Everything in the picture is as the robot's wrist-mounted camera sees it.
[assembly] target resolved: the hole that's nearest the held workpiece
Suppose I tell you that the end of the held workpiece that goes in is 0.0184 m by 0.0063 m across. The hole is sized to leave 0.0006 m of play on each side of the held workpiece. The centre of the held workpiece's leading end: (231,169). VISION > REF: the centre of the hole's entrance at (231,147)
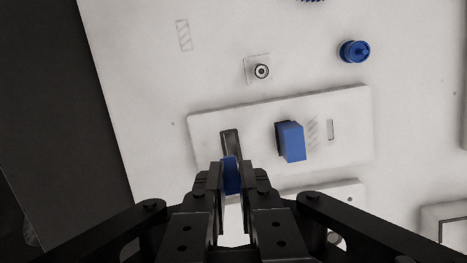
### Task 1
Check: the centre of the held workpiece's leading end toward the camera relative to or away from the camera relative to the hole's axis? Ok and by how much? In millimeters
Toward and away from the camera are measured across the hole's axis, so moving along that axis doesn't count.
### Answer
Away, 8.5 mm
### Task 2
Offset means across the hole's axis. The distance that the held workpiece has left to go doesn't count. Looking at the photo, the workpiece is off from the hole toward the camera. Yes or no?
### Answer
No
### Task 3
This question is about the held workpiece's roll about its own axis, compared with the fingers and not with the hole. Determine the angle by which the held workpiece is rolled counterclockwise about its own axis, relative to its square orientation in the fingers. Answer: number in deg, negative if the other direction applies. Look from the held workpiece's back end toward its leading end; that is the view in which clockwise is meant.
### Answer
+9
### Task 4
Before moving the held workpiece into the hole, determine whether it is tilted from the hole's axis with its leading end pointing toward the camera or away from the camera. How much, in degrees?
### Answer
Away, 5 deg
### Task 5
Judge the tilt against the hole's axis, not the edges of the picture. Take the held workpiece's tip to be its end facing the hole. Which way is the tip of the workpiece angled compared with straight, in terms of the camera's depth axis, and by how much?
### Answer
Away from the camera, 5°
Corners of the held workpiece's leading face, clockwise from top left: (223,156), (233,154), (239,182), (229,185)
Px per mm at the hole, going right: 1.5
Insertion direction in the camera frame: [-0.01, -0.26, 0.96]
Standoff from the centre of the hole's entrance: 17.1 mm
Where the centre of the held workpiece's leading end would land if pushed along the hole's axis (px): (231,159)
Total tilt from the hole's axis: 5 deg
